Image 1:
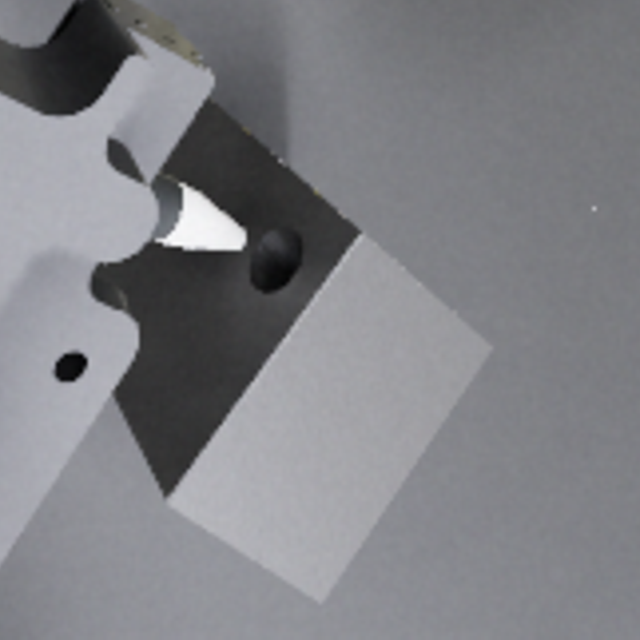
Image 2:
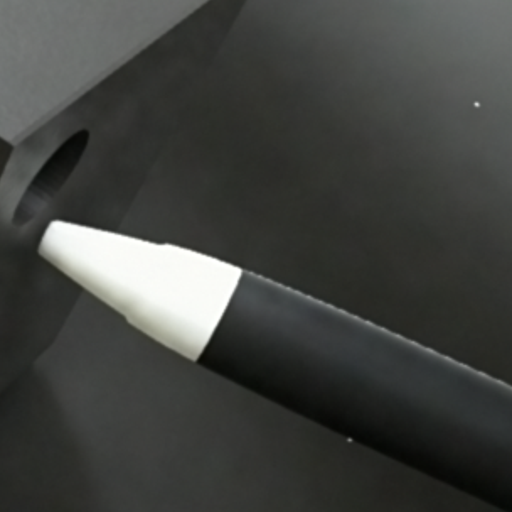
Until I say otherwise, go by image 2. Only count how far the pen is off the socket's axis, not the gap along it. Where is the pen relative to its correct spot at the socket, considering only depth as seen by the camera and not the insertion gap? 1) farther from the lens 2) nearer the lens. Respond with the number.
1

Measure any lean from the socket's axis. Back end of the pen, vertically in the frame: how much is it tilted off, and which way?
11°, up

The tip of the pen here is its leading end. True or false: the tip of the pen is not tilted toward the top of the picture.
True

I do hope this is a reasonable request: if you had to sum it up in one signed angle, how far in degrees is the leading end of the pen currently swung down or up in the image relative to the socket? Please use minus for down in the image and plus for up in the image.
-11°

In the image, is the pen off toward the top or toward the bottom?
Bottom

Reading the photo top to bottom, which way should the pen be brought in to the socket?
Toward the top

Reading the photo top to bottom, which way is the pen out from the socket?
Toward the bottom

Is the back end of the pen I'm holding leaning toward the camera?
No.

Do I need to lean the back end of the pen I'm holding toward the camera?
Yes.
